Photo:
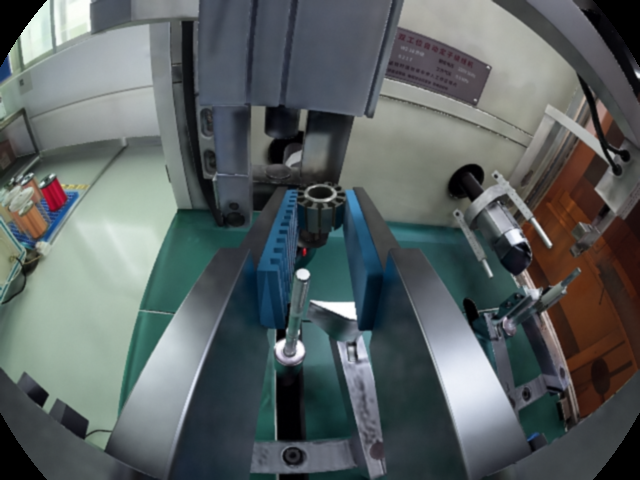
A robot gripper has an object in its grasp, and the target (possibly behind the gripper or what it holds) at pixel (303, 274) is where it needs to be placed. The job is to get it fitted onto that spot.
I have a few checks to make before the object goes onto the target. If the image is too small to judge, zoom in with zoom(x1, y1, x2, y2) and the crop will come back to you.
zoom(240, 140, 400, 300)
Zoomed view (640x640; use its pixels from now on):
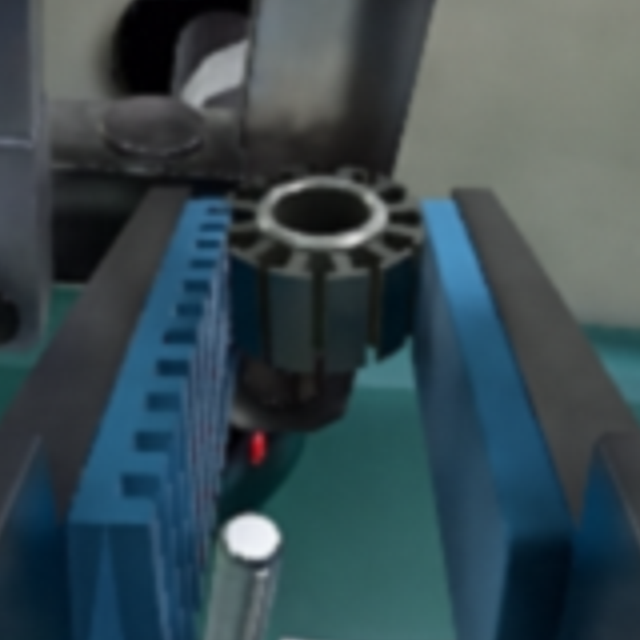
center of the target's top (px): (252, 536)
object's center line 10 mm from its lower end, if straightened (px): (339, 228)
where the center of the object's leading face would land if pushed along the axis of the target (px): (277, 522)
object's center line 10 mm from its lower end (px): (321, 221)
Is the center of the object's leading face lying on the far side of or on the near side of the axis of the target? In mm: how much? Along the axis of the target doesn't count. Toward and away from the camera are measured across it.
2.5 mm to the far side
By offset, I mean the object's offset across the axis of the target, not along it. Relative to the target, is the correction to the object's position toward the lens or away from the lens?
Toward the lens
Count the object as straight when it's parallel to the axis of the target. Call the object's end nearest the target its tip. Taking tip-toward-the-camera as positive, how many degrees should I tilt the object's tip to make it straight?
-4 degrees
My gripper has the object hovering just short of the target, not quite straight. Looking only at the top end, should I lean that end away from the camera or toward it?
Toward the camera.
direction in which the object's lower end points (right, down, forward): [0.00, 0.73, 0.68]
